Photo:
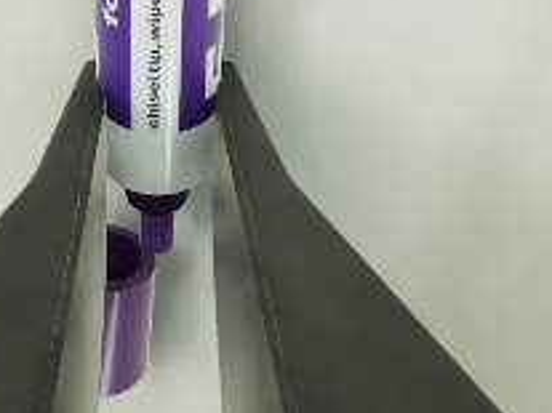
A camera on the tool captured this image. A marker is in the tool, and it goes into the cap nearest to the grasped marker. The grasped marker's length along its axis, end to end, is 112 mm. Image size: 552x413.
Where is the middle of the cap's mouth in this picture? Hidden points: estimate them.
(107, 255)
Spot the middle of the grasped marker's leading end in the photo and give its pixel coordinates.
(156, 251)
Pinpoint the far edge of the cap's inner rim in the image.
(111, 231)
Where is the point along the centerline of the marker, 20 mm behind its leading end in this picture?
(157, 152)
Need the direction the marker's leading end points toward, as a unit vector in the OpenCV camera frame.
[-0.04, 0.77, 0.64]
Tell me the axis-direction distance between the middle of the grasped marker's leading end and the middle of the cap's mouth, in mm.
4.5
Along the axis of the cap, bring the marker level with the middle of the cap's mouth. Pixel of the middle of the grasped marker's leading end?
(152, 272)
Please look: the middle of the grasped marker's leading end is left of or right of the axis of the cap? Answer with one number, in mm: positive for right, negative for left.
+7.3
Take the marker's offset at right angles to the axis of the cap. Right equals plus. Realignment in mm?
-7.3 mm
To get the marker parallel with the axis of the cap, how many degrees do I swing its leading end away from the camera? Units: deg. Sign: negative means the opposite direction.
-4
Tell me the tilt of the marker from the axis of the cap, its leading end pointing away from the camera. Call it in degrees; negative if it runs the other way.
+4
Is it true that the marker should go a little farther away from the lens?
Yes
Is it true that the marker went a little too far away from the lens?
No
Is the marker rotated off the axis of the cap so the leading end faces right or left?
Right
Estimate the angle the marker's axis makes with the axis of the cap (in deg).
8
